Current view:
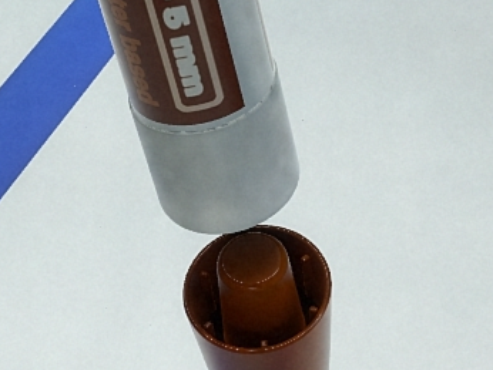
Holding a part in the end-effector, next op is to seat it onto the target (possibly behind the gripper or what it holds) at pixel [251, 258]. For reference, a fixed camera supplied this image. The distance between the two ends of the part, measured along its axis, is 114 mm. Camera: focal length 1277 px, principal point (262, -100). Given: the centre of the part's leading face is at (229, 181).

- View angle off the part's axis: 47.5°
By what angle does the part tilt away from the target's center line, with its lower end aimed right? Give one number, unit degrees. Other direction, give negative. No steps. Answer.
+3.5
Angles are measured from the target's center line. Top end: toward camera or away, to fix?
toward
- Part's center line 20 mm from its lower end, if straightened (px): (208, 68)
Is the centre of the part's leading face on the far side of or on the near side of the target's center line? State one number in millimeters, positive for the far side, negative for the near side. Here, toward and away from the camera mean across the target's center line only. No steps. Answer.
+7.5
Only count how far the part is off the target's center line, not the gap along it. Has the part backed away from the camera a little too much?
Yes
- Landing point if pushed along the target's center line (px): (235, 211)
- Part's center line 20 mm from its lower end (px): (195, 55)
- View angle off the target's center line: 36.6°
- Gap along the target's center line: 5.9 mm
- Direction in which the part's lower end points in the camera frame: [0.19, 0.84, 0.51]
